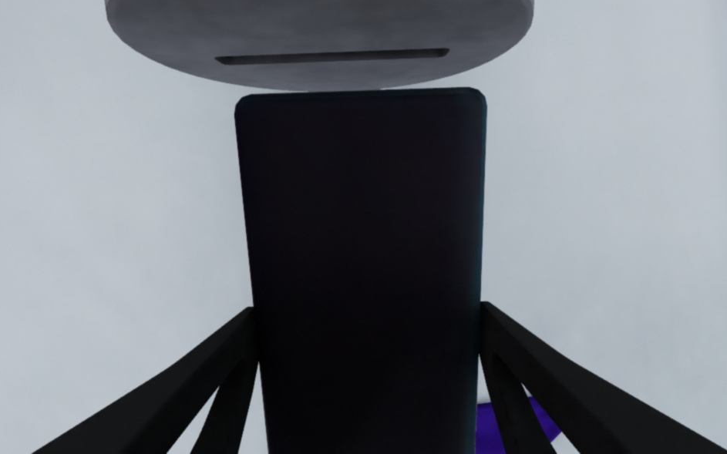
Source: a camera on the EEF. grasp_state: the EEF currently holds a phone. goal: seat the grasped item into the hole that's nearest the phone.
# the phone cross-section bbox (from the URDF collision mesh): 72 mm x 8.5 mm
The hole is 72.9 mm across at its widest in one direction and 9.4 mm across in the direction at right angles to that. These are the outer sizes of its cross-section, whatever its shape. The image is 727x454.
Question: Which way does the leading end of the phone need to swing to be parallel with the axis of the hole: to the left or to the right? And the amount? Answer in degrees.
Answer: 0.1 degrees left

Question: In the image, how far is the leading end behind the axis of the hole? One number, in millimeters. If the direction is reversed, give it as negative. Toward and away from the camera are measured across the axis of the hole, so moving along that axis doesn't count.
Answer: -12

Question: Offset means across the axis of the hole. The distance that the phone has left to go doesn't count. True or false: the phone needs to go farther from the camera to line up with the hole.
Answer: True

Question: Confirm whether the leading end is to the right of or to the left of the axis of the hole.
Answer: right

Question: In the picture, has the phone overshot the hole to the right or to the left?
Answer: It has overshot to the right.

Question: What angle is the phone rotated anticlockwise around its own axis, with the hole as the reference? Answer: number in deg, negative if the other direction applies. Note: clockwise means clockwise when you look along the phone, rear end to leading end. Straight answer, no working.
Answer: -0.5

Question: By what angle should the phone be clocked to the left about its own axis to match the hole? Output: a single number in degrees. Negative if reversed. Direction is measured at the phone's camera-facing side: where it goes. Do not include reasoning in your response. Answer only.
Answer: 0.5

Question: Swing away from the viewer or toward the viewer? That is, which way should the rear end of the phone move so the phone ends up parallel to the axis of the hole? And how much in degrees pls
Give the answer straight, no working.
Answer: 1.1 degrees toward
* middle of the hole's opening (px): (332, 57)
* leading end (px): (360, 91)
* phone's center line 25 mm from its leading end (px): (362, 178)
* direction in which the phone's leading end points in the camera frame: [-0.03, -0.98, -0.18]
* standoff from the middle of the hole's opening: 13 mm
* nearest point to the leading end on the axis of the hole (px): (334, 99)
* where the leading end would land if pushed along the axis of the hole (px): (358, 43)
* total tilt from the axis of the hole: 1.1 degrees
